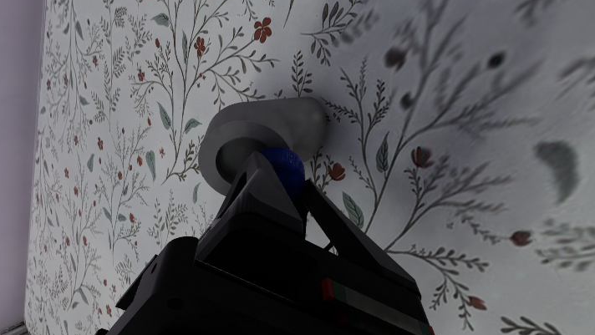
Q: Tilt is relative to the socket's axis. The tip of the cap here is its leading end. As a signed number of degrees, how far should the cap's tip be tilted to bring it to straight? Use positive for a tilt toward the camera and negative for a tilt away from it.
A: -4°

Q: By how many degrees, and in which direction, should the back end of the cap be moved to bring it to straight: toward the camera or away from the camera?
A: 4°, toward the camera

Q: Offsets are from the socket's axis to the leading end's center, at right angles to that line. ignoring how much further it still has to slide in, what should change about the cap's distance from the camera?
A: make it closer

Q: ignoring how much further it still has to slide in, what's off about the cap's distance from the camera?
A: it's too far

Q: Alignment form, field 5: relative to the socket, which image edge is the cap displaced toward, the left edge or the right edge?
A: Right edge
